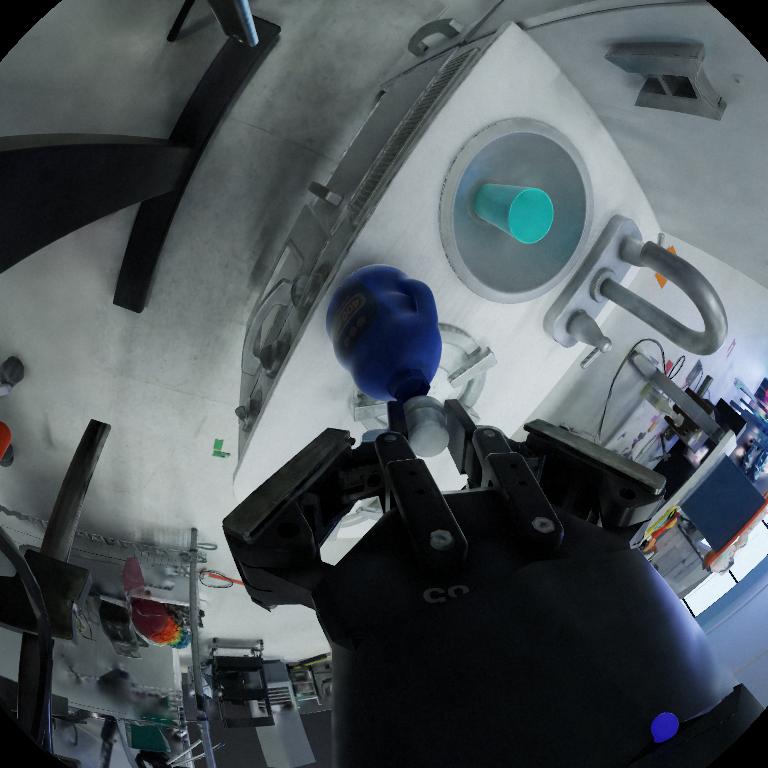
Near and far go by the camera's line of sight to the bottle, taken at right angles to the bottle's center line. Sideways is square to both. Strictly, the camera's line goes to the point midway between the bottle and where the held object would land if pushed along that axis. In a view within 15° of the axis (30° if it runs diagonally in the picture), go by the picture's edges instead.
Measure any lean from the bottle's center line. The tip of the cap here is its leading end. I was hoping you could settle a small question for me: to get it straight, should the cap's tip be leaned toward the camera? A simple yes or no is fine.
Yes

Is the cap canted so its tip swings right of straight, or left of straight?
Right

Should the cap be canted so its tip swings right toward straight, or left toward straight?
Left

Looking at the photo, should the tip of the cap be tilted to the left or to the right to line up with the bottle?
To the left.

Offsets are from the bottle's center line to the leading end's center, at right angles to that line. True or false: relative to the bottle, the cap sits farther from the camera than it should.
True

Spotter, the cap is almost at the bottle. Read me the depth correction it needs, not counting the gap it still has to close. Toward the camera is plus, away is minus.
+11.7 mm
